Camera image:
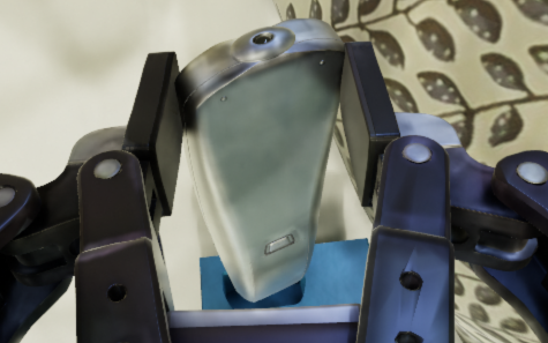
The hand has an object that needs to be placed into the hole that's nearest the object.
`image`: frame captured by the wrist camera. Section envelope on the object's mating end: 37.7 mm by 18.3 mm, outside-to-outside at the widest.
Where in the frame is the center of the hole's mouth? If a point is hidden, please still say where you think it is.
(264, 286)

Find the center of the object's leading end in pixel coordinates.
(270, 284)

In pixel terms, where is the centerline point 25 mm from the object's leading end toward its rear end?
(270, 265)

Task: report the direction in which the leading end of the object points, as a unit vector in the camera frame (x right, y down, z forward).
[0.04, 0.59, 0.81]

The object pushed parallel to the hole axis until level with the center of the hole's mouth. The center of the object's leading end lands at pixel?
(270, 286)

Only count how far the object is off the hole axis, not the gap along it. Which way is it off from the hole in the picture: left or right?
Right

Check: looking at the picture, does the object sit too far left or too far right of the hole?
Too far right

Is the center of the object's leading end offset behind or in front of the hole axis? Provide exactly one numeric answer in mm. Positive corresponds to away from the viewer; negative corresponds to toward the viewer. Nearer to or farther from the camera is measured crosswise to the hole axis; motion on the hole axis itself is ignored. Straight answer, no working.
-1

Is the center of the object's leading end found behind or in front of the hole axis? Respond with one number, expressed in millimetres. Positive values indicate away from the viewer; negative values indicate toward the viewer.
-1

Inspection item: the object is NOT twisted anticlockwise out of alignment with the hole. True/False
False

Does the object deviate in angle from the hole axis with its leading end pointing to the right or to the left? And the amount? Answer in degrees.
0.2° right

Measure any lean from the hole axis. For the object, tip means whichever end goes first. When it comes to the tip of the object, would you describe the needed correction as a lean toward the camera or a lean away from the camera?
Toward
